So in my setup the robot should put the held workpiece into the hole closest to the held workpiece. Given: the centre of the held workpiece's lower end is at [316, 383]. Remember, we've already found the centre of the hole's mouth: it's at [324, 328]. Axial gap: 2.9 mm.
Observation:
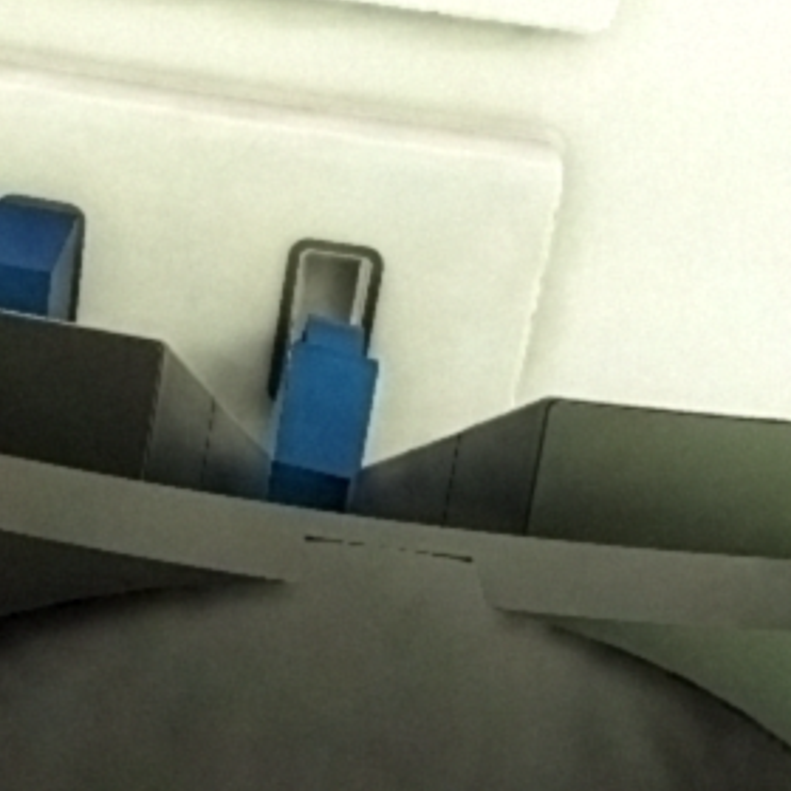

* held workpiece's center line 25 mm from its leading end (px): [304, 501]
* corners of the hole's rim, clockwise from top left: [304, 252], [368, 261], [343, 401], [281, 392]
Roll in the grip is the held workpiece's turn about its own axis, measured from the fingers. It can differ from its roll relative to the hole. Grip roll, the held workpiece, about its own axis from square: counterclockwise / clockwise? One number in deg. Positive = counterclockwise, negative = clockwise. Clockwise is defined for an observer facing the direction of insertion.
-7
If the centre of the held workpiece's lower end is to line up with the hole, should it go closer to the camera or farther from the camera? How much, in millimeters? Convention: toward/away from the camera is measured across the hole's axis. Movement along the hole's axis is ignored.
closer, 6 mm
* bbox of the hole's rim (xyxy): [281, 252, 368, 401]
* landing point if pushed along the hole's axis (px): [317, 371]
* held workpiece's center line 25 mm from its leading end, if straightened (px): [308, 500]
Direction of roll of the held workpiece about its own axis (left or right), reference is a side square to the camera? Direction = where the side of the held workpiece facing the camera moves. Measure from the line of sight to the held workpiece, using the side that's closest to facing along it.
right
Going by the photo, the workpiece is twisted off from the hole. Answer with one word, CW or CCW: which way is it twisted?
CW
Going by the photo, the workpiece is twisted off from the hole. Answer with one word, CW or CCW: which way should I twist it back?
CCW
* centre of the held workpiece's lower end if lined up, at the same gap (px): [323, 340]
